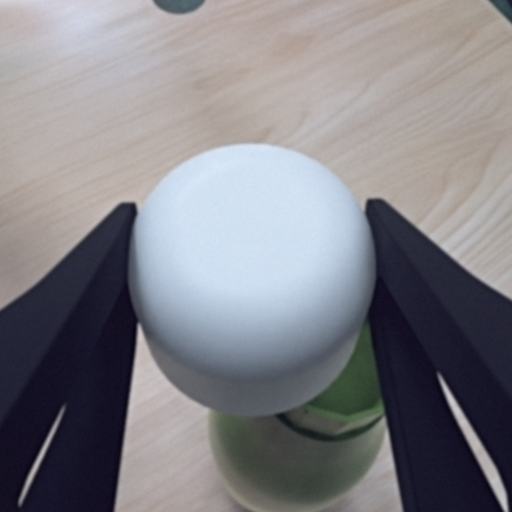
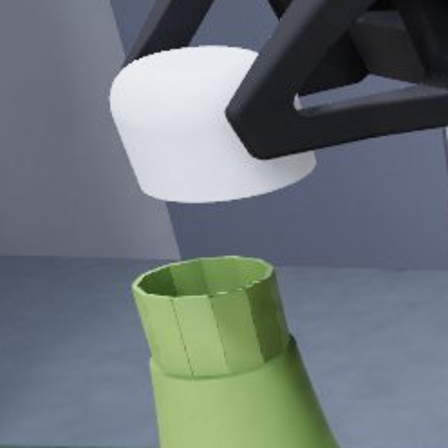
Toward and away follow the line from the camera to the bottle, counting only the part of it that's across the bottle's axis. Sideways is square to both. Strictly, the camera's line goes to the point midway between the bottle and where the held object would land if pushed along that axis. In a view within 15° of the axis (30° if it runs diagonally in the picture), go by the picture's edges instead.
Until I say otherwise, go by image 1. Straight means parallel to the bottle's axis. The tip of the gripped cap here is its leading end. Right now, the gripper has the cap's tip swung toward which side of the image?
Right
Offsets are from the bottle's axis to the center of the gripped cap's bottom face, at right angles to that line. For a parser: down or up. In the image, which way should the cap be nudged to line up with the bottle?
up
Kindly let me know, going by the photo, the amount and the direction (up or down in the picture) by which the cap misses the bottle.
Down, 1.2 mm
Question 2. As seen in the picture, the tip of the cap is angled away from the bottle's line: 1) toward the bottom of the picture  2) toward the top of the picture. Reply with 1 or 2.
1
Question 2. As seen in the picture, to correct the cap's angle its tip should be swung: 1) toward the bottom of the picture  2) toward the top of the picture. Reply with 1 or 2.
2
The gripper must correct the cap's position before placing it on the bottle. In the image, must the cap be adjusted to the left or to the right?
To the right
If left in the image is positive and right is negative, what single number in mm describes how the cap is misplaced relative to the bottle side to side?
+23.9 mm
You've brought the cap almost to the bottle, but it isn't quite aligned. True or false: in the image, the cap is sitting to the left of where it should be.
True
